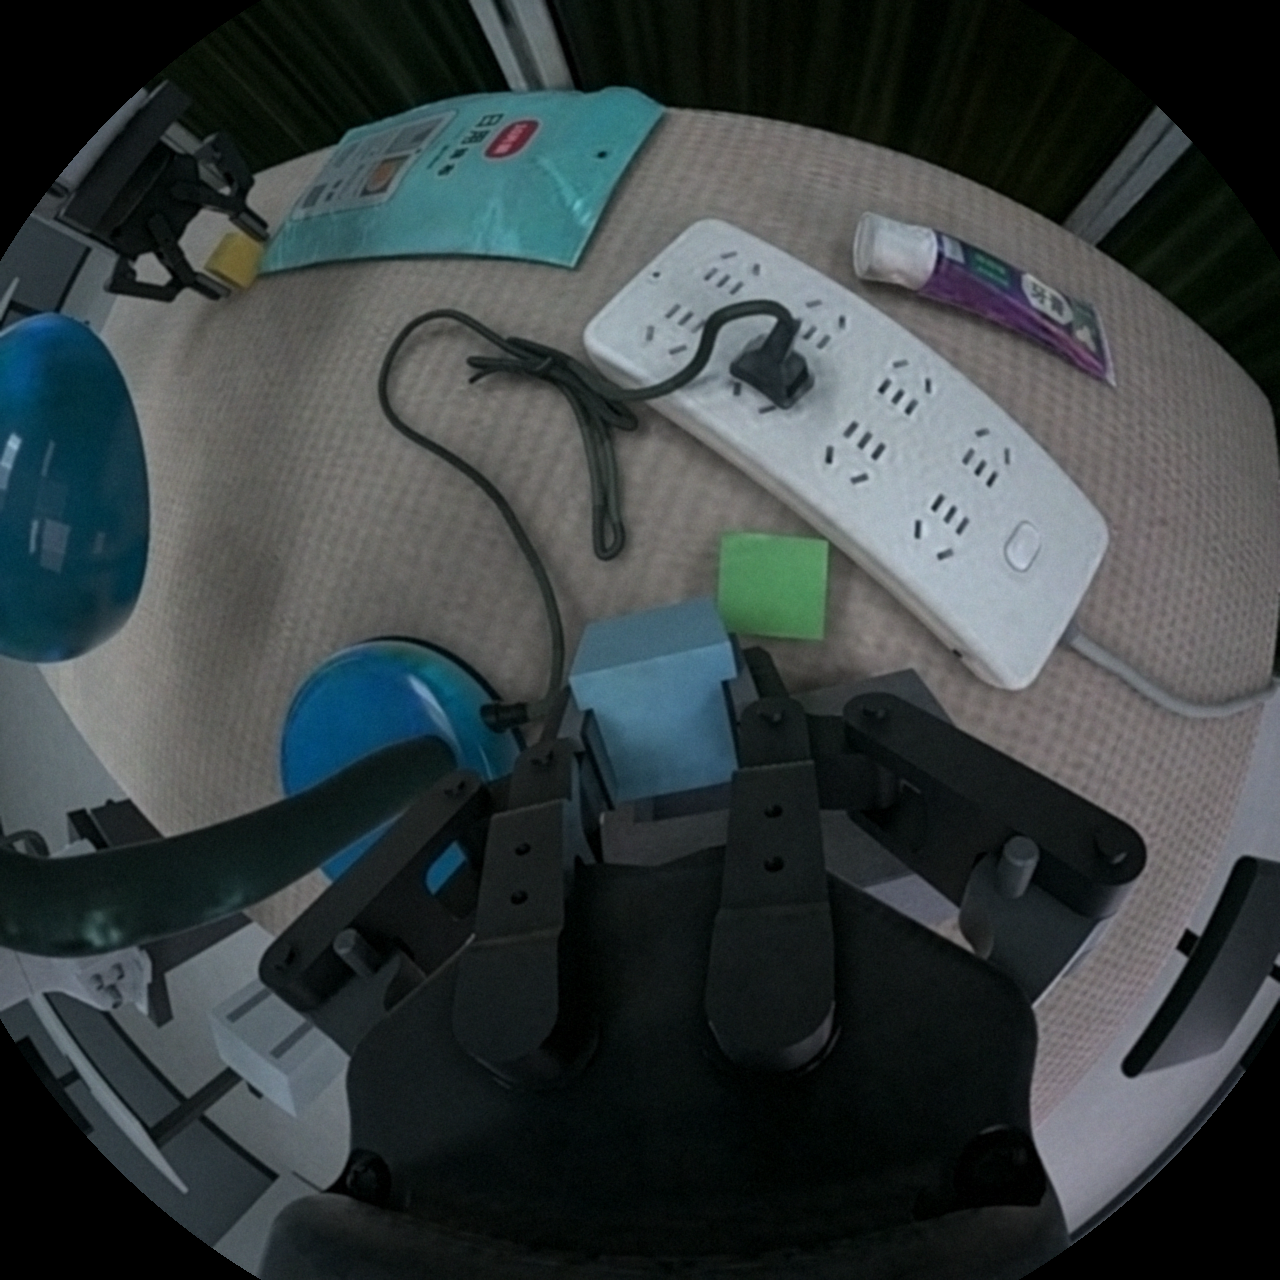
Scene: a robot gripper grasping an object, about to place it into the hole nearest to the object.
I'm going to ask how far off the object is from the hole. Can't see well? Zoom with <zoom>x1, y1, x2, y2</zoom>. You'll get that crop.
<zoom>530, 630, 880, 980</zoom>
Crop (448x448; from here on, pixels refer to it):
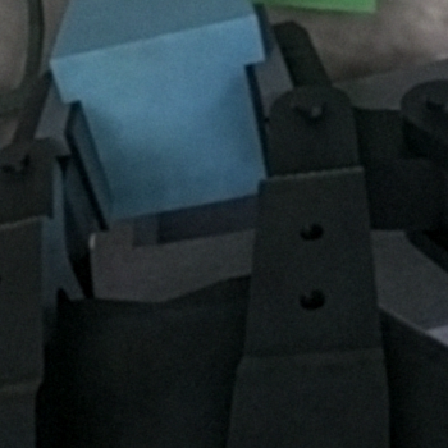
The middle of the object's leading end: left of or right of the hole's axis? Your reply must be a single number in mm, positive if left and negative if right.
3.3
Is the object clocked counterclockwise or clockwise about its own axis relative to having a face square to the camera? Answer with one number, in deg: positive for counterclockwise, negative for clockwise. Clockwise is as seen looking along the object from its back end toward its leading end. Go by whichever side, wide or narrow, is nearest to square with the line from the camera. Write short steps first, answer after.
Across its leading end, its midline runs from (111, 170) to (273, 138)
Square to the camera, that would run from (110, 174) to (272, 134)
So it's rolled about 5° clockwise
=> -5
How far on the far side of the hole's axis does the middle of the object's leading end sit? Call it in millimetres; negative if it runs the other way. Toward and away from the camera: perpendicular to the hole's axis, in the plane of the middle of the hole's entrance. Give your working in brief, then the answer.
Leading end at (191, 155), hole at (213, 179)
Gap along the axis ≈ 14.7 mm
Pushed straight in, it lands at (205, 204)
Its miss has a component of 22.0 px closer to the camera
Scale that way ≈ 2.91 px/mm
Offset = 22.0 / 2.91 = 7.6 mm
=> -7.6
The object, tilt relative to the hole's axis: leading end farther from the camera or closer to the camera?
closer
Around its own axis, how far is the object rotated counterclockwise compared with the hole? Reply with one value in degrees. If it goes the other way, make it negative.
2
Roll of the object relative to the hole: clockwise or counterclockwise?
counterclockwise
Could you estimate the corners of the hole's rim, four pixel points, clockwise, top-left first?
(139, 145), (282, 118), (304, 219), (131, 248)
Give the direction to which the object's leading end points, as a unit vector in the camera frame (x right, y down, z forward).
[0.23, 0.90, 0.36]
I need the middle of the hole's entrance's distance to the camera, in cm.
15.4 cm
